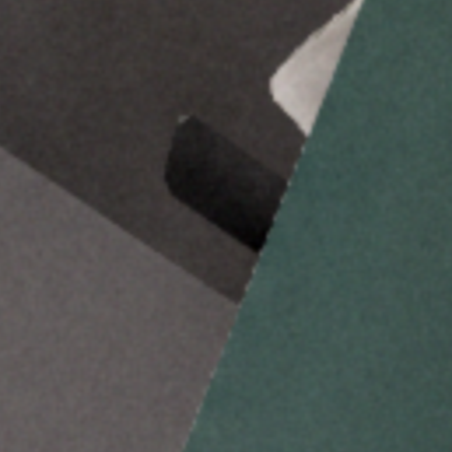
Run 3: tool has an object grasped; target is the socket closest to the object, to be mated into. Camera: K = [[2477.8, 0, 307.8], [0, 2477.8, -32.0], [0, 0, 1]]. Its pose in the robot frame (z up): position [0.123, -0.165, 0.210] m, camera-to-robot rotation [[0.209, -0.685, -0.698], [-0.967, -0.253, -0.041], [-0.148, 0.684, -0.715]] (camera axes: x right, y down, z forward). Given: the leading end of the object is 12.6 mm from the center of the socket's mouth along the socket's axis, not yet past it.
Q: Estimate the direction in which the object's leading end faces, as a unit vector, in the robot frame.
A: [-0.88, 0.47, 0.10]
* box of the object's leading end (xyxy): [256, 47, 415, 228]

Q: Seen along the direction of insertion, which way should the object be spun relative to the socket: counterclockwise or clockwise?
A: It should be spun counterclockwise.

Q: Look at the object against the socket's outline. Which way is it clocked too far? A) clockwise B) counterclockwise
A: A

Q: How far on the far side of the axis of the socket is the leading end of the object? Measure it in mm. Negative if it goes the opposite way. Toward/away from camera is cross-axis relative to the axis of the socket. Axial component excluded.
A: -5.0

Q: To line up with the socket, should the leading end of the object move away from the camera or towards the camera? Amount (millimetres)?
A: away, 5.0 mm
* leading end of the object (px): (337, 136)

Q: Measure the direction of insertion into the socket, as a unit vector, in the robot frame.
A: [-0.88, 0.48, 0.00]
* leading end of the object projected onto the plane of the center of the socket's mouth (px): (199, 229)

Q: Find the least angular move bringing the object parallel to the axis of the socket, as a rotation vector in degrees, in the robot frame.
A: [-3, -5, 0]
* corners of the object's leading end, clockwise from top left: (292, 47), (415, 180), (384, 228), (256, 90)
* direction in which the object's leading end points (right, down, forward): [-0.65, 0.55, 0.52]

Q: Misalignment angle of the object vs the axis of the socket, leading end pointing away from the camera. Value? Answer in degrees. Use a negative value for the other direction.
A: -5

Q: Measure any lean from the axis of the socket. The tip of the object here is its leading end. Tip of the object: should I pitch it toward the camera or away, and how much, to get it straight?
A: Away, 5°
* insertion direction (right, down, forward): [-0.65, 0.48, 0.59]
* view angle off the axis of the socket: 49 deg

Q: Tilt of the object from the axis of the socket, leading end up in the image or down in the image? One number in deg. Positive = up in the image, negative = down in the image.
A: -3
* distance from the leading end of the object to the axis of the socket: 5.0 mm
